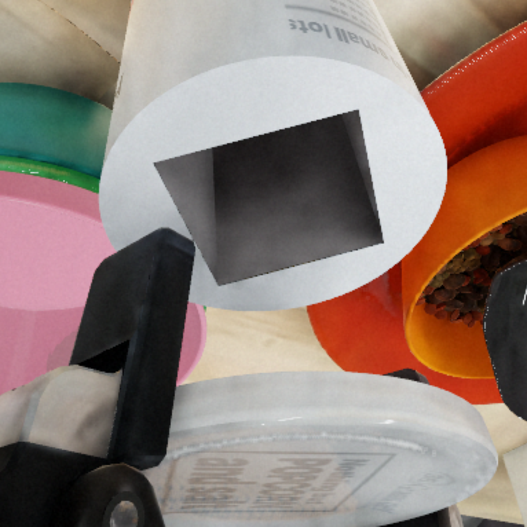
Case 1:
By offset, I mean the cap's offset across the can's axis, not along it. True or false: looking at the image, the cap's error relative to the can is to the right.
False

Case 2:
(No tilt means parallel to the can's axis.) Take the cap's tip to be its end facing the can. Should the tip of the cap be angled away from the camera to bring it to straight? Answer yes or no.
yes

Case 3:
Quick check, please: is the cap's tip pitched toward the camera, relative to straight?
Yes

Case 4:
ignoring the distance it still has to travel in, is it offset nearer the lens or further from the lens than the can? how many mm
further from the lens, 27 mm

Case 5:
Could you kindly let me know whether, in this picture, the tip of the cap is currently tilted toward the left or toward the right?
The tip is tilted toward the right.
